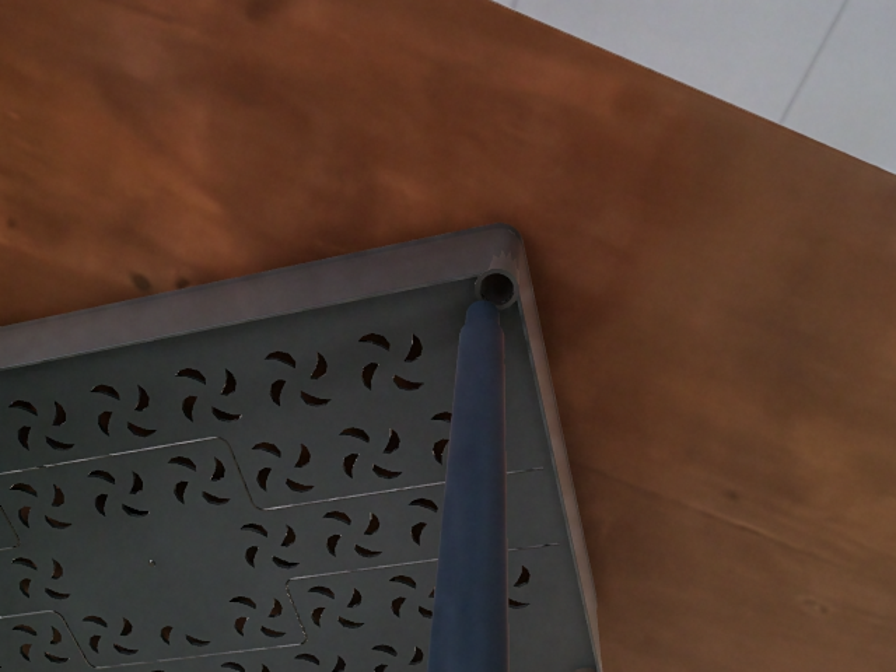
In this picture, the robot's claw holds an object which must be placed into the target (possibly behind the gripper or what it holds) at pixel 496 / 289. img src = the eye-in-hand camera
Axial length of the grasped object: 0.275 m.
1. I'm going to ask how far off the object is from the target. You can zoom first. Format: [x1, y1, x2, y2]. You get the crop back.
[410, 230, 570, 390]
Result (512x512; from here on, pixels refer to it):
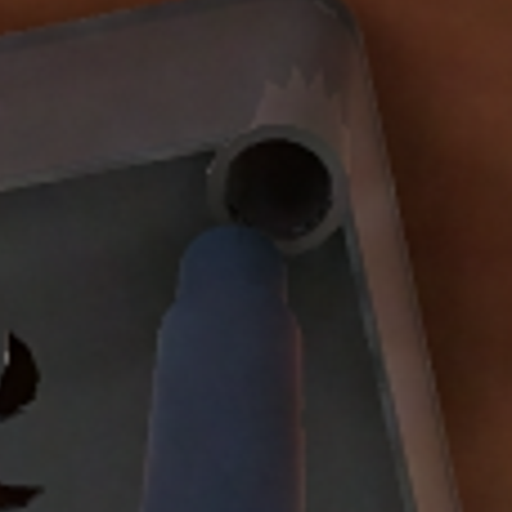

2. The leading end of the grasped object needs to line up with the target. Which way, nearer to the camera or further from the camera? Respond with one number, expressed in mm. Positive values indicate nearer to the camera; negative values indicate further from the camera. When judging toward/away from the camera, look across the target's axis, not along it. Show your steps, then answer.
Leading end at [232, 273], target at [277, 191]
Gap along the axis ≈ 2.7 mm
Pushed straight in, it lands at [233, 264]
Its miss has a component of 77.3 px further from the camera
Scale that way ≈ 7.87 px/mm
Offset = 77.3 / 7.87 = 9.8 mm
=> 9.8

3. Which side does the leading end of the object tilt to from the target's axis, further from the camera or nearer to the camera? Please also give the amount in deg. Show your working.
Leading end at [232, 273]
30 mm back along its center line: [227, 396]
If it were straight, that would be at [220, 378]
The difference has a component of 16.6 px further from the camera
At about 8.45 px/mm, that's 16.6 / 8.45 = 2.0 mm
Its back end leans asin(2.0 / 30) = 4° that way, so its leading end points nearer to the camera
=> 4° nearer

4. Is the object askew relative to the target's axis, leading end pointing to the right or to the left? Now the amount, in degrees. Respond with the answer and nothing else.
2° left

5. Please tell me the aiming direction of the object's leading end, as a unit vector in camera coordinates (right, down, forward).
[0.06, -0.46, 0.88]
